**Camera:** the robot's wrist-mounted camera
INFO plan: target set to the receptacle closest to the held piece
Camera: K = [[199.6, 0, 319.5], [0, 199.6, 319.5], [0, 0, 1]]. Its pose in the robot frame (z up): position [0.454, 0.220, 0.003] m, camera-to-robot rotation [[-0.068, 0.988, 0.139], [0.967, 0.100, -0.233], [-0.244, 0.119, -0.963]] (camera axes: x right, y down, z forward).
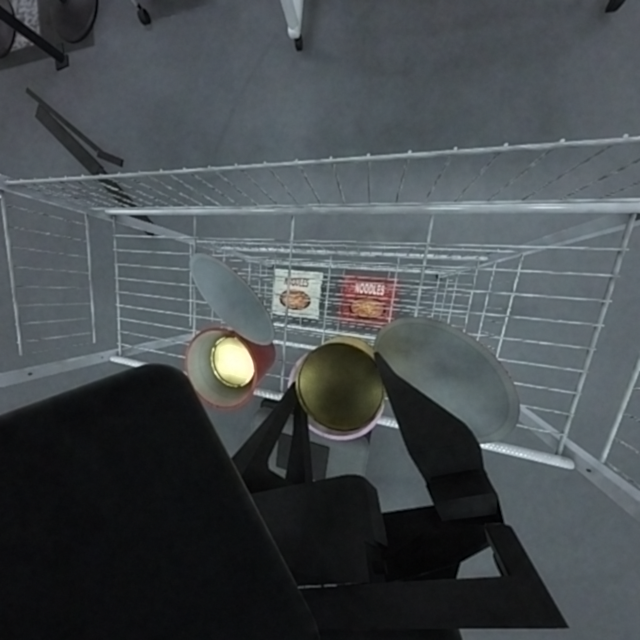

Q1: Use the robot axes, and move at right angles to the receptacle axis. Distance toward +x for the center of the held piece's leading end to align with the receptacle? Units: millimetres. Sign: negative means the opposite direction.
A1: +29.2

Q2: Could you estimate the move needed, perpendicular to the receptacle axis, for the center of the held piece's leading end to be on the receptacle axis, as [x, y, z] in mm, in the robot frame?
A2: [29.2, -10.4, 0.0]

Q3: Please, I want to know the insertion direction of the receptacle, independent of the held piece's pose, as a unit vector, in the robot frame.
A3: [0.00, 0.00, -1.00]

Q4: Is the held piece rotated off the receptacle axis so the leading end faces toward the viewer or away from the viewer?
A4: away

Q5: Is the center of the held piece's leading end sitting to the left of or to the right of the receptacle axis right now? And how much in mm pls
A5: 3.2 mm right

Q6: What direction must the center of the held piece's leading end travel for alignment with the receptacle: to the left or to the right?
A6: left

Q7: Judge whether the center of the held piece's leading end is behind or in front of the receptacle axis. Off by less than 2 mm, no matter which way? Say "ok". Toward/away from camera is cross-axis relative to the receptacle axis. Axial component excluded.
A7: in front

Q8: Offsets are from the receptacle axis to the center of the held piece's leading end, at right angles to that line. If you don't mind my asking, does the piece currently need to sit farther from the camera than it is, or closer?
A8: farther
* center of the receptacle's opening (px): [333, 393]
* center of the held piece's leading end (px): [345, 370]
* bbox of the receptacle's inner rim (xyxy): [291, 349, 380, 435]
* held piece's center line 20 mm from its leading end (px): [342, 377]
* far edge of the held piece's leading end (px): [334, 401]
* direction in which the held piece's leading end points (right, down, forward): [0.25, -0.05, 0.97]
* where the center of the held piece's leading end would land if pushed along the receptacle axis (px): [347, 366]
